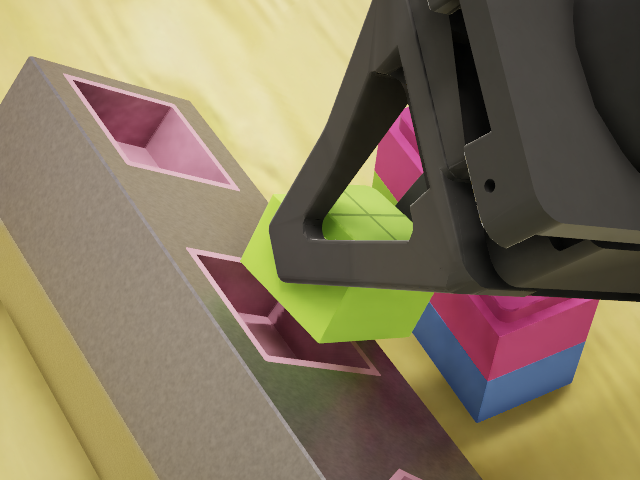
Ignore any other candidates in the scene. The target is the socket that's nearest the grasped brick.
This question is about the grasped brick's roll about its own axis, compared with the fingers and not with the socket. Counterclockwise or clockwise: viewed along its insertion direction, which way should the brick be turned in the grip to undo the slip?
It should be turned clockwise in the grip.
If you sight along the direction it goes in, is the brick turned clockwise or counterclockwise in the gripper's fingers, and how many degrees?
Counterclockwise, 5.1 degrees
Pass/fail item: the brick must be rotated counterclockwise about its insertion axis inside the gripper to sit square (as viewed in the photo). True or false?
False
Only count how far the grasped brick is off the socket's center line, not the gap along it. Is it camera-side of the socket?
No.
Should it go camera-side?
Yes.
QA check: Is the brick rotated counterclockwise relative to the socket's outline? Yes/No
Yes
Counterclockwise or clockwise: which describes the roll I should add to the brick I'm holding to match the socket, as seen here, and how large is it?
Clockwise, 4.8°.
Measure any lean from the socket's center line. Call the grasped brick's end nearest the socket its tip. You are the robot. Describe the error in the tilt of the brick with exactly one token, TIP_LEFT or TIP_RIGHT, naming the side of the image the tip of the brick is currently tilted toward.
TIP_RIGHT
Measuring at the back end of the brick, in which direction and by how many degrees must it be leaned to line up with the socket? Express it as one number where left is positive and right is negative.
-7.5°
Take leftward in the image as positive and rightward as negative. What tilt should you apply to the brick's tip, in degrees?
7.5°
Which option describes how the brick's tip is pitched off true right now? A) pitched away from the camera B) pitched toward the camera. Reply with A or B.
A
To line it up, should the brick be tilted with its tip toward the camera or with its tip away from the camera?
Tilt it 3.2° with its tip toward the camera.
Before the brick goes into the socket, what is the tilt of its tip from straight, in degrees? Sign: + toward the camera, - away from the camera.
-3.2°
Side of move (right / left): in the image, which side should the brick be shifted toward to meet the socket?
Left
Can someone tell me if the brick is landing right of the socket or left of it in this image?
It's landing right of it.
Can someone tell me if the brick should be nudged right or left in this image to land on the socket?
It should be nudged left.
